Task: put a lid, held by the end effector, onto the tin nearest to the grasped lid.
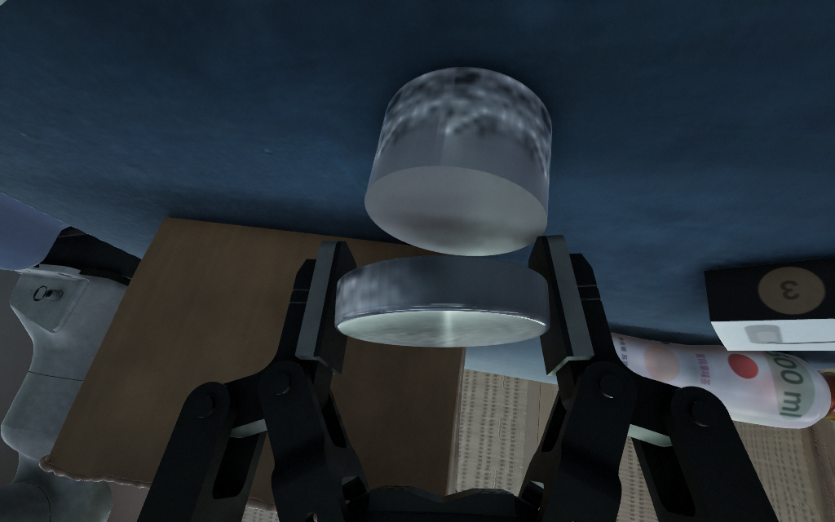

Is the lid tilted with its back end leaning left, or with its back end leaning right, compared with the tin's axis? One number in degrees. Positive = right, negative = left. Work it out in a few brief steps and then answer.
Leading end at (440, 292)
10 mm back along its center line: (440, 325)
If it were straight, that would be at (435, 325)
The difference has a component of 5.2 px right
At about 3.43 px/mm, that's 5.2 / 3.43 = 1.5 mm
Its back end leans asin(1.5 / 10) = 9° that way, so its leading end points left
Final answer: 9

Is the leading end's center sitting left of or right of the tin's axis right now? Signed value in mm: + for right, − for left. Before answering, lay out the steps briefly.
Leading end at (440, 292), tin at (452, 220)
Gap along the axis ≈ 24.7 mm
Pushed straight on, it lands at (451, 220)
Its miss has a component of 1.3 px left
Scale that way ≈ 3.08 px/mm
Offset = 1.3 / 3.08 = 0.4 mm
Final answer: -0.4
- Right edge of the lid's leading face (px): (542, 293)
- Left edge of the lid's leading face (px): (339, 291)
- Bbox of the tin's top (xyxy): [365, 165, 547, 256]
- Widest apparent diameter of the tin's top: 184 px
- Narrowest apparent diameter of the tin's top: 86 px
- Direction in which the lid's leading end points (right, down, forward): [0.01, -0.94, 0.35]
